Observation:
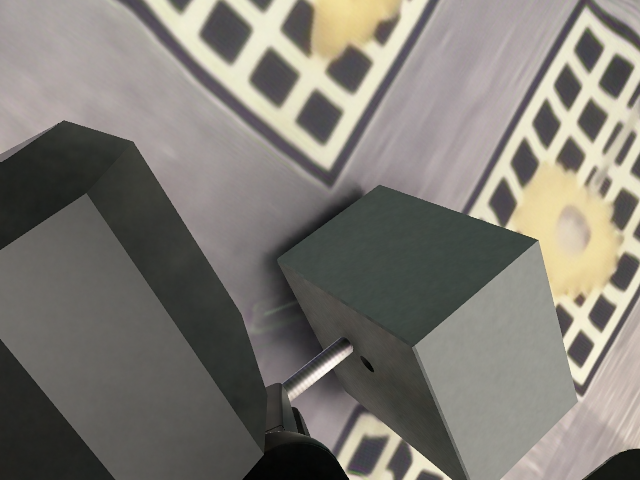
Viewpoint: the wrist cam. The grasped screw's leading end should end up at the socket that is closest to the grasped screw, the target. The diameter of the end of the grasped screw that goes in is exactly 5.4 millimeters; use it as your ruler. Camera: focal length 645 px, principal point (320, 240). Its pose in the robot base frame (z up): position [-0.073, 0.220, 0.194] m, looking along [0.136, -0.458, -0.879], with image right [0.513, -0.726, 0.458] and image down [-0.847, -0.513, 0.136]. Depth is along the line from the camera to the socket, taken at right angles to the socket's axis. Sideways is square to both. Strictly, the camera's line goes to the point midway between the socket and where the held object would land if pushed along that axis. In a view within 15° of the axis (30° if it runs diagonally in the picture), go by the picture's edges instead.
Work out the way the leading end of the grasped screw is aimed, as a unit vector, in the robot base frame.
[0.91, -0.41, 0.01]

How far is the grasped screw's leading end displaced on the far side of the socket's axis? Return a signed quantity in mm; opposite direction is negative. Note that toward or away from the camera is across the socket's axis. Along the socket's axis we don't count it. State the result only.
-4.1

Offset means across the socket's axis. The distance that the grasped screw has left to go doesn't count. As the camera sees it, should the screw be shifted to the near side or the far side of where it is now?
the far side

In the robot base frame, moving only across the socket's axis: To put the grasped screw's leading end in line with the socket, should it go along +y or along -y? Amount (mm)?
-y, 8.2 mm

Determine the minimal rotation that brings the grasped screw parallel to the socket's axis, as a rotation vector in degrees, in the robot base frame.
[0, 1, 0]

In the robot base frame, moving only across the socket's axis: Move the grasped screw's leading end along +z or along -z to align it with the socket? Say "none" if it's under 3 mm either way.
none

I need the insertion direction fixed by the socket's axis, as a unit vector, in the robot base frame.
[0.91, -0.41, 0.00]

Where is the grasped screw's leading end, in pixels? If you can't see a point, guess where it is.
(348, 342)

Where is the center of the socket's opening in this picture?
(367, 364)

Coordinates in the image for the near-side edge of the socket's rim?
(369, 362)

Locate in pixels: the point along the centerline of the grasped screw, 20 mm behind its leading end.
(294, 386)

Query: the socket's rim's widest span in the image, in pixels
21 px

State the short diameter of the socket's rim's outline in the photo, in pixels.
5 px

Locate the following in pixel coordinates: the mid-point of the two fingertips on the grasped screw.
(269, 403)

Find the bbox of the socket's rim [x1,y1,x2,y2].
[360, 355, 374, 372]

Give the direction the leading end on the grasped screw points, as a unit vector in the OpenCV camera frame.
[0.77, -0.56, 0.30]

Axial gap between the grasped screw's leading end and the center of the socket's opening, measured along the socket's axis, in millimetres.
1.4 mm

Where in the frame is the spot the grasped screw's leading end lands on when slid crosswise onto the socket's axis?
(363, 367)

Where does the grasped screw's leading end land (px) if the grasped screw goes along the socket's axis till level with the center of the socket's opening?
(352, 339)
